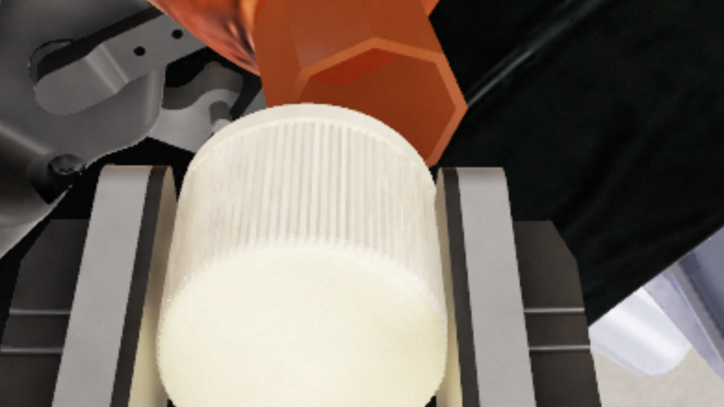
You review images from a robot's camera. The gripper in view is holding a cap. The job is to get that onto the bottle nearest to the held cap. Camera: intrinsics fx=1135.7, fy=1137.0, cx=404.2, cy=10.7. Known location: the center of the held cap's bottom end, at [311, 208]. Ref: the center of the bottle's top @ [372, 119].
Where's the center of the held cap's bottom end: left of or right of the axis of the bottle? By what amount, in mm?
Left, 10 mm
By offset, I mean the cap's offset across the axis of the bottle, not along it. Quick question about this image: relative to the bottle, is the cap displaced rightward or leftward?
It's displaced leftward.
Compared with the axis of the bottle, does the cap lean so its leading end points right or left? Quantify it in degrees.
Right, 10°
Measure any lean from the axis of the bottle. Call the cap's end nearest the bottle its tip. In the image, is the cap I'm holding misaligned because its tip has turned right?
Yes
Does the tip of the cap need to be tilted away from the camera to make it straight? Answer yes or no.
no
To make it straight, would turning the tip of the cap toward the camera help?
Yes
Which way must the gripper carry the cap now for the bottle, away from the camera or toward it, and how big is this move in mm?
Toward the camera, 4 mm.
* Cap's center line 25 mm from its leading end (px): [304, 360]
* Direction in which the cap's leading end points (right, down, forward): [-0.04, -0.46, 0.89]
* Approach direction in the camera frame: [-0.24, -0.54, 0.80]
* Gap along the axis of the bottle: 7 mm
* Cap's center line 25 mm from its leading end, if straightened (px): [353, 375]
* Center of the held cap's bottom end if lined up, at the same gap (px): [385, 157]
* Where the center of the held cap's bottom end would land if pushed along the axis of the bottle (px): [301, 168]
